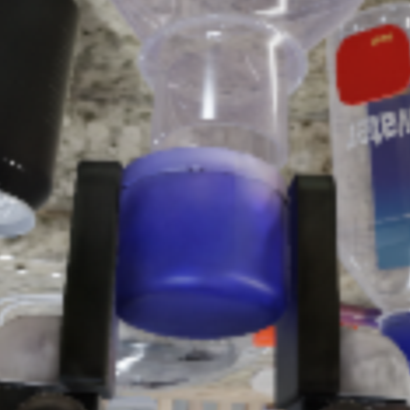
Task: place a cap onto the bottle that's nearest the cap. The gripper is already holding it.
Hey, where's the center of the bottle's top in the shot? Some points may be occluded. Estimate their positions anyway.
(218,154)
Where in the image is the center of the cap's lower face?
(200,192)
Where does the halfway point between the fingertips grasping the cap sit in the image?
(200,187)
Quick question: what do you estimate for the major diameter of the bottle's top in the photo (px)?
141
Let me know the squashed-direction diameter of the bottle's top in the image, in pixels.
66
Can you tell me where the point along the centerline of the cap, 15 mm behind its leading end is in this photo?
(198,270)
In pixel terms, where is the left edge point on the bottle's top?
(148,151)
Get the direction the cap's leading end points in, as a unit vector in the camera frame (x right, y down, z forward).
[0.02, -0.84, 0.54]
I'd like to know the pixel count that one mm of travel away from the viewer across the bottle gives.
2.6
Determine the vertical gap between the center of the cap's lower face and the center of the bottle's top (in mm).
7.3
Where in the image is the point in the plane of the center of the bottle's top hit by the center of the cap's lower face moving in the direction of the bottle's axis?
(202,155)
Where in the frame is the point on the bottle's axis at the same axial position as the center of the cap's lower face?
(217,191)
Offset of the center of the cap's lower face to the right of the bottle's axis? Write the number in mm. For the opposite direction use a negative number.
-2.9
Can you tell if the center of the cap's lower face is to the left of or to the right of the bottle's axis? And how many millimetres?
2.9 mm left
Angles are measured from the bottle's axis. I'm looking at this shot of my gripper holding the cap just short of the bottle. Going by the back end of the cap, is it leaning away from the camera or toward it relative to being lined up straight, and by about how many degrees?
Toward the camera, 4.3°
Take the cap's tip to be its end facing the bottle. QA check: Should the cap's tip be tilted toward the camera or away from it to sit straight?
The tip should be tilted 4.3° toward the camera.
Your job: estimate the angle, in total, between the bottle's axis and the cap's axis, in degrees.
4.5
